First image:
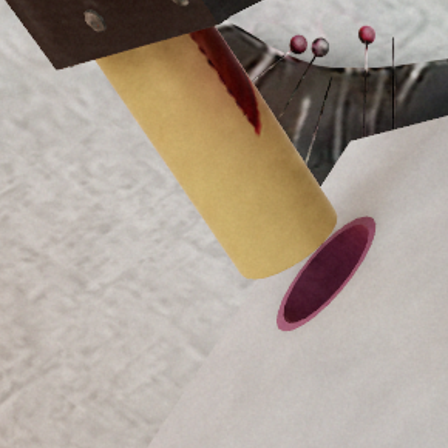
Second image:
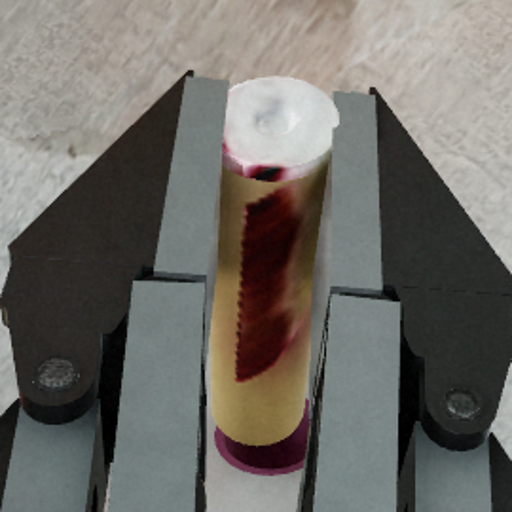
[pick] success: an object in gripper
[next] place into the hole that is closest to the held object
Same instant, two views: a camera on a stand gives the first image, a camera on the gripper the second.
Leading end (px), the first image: (289, 244)
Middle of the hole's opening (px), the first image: (325, 273)
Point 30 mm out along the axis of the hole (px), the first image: (177, 152)
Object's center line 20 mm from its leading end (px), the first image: (219, 139)
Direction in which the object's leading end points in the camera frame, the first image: [0.51, 0.78, 0.37]
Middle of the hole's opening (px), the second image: (273, 432)
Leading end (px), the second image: (257, 405)
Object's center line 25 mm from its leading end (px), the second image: (262, 324)
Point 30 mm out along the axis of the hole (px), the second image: (267, 304)
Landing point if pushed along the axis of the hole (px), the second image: (259, 438)
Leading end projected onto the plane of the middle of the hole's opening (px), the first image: (330, 277)
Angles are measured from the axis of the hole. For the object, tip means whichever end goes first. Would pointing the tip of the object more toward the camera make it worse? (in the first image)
No
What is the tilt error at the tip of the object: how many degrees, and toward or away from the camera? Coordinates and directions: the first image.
5° away from the camera
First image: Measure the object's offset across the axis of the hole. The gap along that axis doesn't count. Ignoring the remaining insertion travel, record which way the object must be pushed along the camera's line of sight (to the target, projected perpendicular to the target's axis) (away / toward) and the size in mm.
Away, 3.0 mm
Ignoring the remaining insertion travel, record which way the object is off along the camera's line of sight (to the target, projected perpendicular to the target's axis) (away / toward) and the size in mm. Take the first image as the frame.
Toward, 3.0 mm
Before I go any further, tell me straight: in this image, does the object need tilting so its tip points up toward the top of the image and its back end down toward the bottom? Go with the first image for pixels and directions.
Yes
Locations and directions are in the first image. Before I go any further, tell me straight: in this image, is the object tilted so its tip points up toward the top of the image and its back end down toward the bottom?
No
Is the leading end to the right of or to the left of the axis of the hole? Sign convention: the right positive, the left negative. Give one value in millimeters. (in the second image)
-2.6
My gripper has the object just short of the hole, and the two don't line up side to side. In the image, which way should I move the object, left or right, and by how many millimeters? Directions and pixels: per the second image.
Right, 2.6 mm
